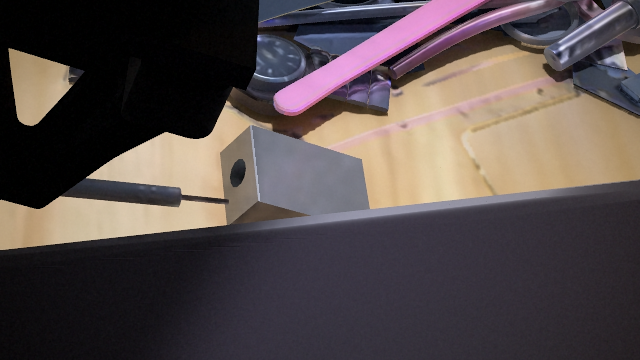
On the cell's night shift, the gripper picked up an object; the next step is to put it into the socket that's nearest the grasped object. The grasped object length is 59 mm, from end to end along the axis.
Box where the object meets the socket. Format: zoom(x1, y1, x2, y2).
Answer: zoom(100, 110, 290, 300)
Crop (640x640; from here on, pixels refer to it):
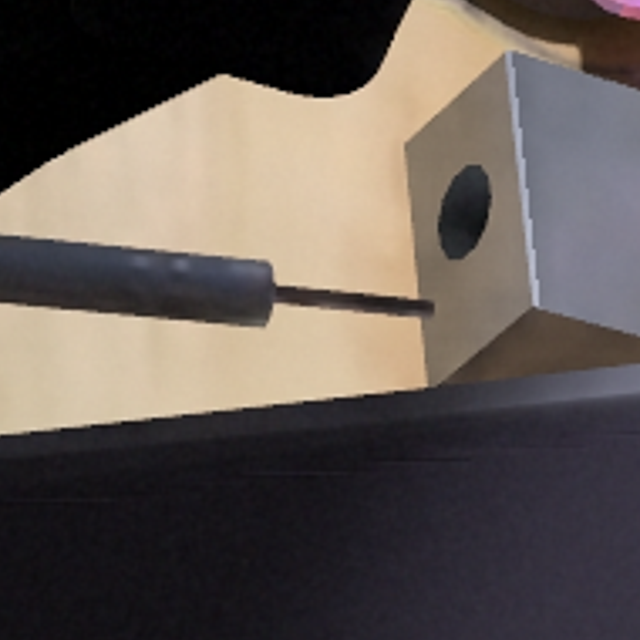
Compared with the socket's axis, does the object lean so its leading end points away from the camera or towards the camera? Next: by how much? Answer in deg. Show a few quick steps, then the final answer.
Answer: If it were straight, the object would be seen about 60° from end-on
It's seen about 72° from end-on
Its tail end leans 72 - 60 = 12° away from the camera, so its leading end points towards the camera
=> towards, 12°
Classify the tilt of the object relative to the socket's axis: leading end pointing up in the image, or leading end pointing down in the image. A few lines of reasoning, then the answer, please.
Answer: Leading end at [431, 309]
30 mm back along its center line: [79, 275]
If it were straight, that would be at [116, 225]
The difference has a component of 59.4 px down in the image
At about 12.49 px/mm, that's 59.4 / 12.49 = 4.8 mm
Its tail end leans asin(4.8 / 30) = 9° that way, so its leading end points up in the image
=> up
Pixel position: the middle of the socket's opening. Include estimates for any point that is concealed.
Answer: [464, 212]
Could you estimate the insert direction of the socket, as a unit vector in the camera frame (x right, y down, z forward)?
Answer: [0.80, 0.23, 0.56]
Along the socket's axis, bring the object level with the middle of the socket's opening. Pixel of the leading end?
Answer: [445, 313]
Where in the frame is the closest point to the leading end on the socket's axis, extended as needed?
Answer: [450, 208]
